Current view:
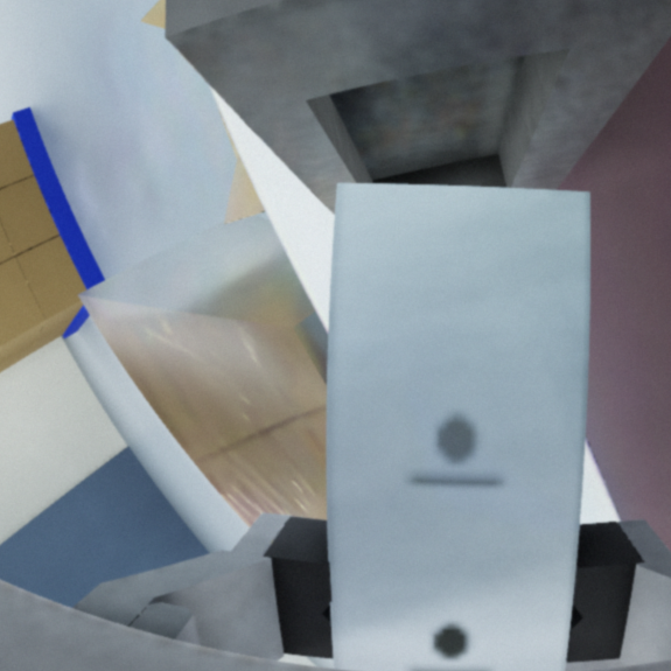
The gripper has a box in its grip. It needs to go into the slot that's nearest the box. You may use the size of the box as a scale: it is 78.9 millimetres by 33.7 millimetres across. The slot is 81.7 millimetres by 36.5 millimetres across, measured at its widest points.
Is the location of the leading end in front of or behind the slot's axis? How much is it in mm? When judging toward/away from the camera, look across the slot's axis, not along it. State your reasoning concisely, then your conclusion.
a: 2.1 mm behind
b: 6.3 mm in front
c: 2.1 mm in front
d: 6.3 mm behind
Leading end at [459, 235], slot at [442, 162]
Gap along the axis ≈ 15.3 mm
Pushed straight in, it lands at [443, 165]
Its miss has a component of 3.0 px away from the viewer
Scale that way ≈ 1.43 px/mm
Offset = 3.0 / 1.43 = 2.1 mm
Answer: a
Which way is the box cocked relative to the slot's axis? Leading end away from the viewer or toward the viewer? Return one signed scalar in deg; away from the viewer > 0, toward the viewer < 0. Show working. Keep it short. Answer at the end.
If it were straight, the box would be seen about 81° from end-on
It's seen about 80° from end-on
Its tail end leans 81 - 80 = 1° toward the viewer, so its leading end points away from the viewer
Answer: 1
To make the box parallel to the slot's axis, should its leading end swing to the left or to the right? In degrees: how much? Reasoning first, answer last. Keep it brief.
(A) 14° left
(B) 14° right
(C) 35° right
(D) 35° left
Leading end at [459, 235]
50 mm back along its center line: [451, 481]
If it were straight, that would be at [513, 475]
The difference has a component of 61.7 px to the left
At about 4.93 px/mm, that's 61.7 / 4.93 = 12.5 mm
Its tail end leans asin(12.5 / 50) = 14° that way, so its leading end points to the right
Answer: A
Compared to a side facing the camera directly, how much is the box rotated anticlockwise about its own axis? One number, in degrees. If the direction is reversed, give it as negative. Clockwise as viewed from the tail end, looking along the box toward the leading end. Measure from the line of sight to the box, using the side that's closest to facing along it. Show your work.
Across its leading end, its midline runs from [376, 233] to [541, 238]
Square to the camera, that would run from [376, 233] to [542, 238]
So it's rolled about 1° clockwise
Answer: -1
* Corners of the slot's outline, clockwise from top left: [305, 100], [570, 48], [508, 193], [380, 221]
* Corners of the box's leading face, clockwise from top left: [337, 182], [590, 191], [518, 261], [395, 257]
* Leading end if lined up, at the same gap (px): [459, 234]
